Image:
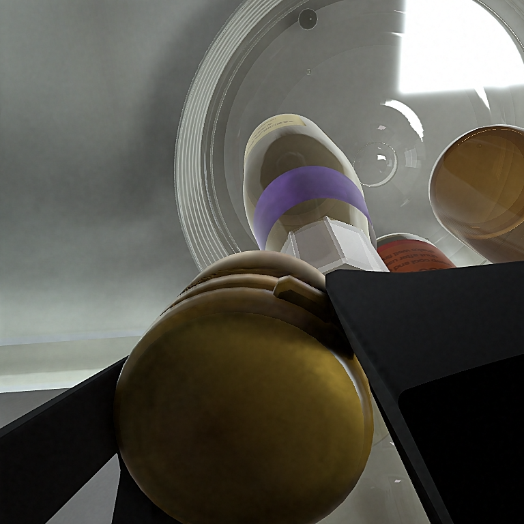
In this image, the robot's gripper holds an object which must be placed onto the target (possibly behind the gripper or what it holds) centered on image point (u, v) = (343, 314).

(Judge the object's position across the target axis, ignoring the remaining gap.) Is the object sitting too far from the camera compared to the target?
No
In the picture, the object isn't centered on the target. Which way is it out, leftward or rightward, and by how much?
Leftward, 17.6 mm
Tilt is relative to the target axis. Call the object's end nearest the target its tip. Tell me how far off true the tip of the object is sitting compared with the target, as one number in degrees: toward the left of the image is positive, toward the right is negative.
-4°
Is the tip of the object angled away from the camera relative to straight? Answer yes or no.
yes
